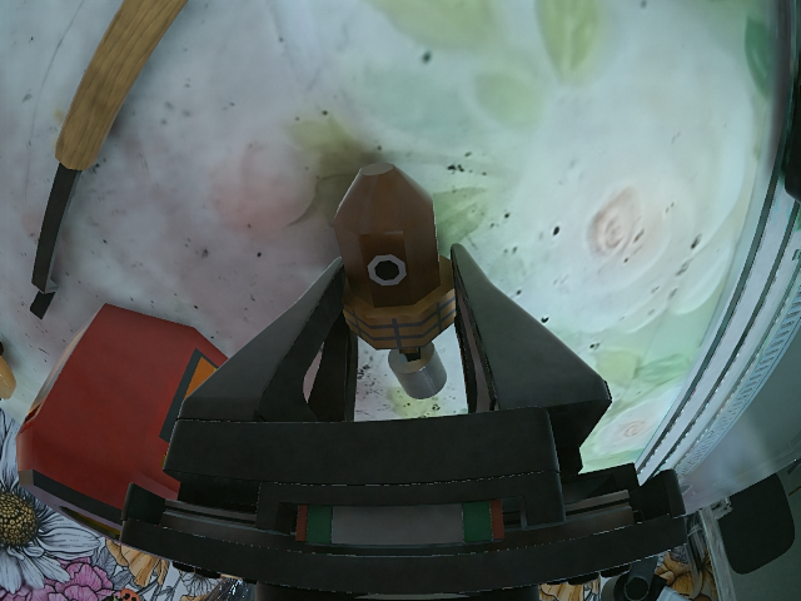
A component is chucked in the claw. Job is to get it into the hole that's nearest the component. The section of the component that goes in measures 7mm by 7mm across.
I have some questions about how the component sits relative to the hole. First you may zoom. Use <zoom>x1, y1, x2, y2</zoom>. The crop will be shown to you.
<zoom>350, 280, 480, 410</zoom>
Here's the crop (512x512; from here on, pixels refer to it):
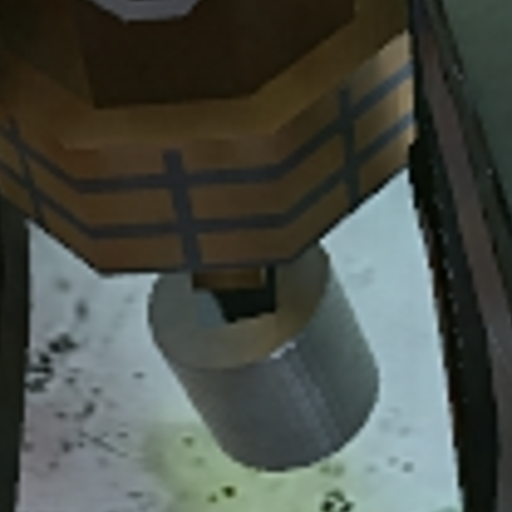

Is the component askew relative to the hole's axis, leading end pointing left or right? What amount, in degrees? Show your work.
Leading end at (230, 263)
20 mm back along its center line: (202, 107)
If it were straight, that would be at (154, 118)
The difference has a component of 47.4 px right
At about 11.53 px/mm, that's 47.4 / 11.53 = 4.1 mm
Its rear end leans asin(4.1 / 20) = 12° that way, so its leading end points left
=> Left, 12°

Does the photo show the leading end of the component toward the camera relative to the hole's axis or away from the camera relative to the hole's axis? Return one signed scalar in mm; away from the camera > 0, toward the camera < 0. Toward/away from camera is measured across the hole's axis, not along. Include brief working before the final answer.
Leading end at (230, 263), hole at (236, 289)
Gap along the axis ≈ 1.5 mm
Pushed straight in, it lands at (235, 273)
Its miss has a component of 14.2 px away from the camera
Scale that way ≈ 7.5 px/mm
Offset = 14.2 / 7.5 = 1.9 mm
=> 1.9

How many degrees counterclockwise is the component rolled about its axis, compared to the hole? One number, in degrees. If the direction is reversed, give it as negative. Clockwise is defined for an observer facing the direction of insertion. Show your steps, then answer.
Across its leading end, its midline runs from (194, 266) to (266, 261)
Matched to the hole, that would run from (194, 267) to (266, 260)
So it's rolled about 2° clockwise
=> -2
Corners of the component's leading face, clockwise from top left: (195, 239), (266, 234), (266, 289), (192, 293)
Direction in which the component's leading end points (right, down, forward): [0.14, 0.75, 0.64]
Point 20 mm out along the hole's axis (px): (161, 146)
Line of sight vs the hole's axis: 44°
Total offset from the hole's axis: 2.0 mm
